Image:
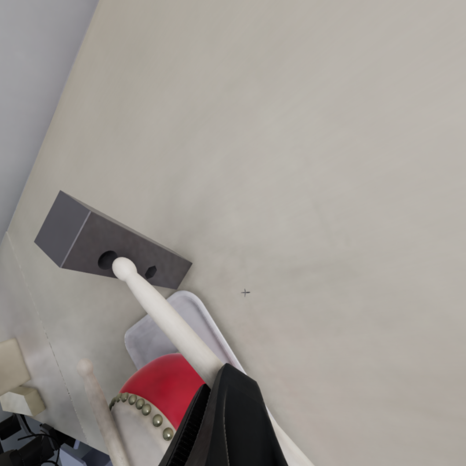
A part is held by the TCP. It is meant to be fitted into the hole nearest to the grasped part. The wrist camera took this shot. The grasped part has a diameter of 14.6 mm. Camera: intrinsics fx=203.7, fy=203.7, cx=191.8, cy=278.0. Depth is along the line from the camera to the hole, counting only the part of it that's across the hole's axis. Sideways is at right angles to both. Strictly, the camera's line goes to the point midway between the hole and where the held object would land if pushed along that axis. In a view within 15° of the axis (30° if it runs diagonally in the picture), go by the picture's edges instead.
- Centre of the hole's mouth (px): [108, 260]
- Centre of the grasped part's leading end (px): [116, 260]
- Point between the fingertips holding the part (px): [224, 388]
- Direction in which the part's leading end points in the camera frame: [-0.67, -0.68, 0.29]
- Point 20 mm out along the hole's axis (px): [125, 274]
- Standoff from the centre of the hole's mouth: 5.8 mm
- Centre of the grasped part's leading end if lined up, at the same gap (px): [112, 264]
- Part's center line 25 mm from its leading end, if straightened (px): [139, 278]

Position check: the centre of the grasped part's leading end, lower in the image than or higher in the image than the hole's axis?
Higher

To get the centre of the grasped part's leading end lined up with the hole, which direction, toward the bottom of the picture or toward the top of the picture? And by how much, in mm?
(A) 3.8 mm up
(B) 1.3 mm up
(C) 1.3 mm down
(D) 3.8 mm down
D

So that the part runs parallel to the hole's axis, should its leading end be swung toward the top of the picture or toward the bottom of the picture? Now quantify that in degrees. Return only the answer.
9 degrees down

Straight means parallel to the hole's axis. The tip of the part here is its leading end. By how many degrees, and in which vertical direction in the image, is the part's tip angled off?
9° up

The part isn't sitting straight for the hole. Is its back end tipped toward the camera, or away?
Away

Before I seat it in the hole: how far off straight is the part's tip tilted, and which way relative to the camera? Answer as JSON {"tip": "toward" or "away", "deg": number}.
{"tip": "toward", "deg": 9}
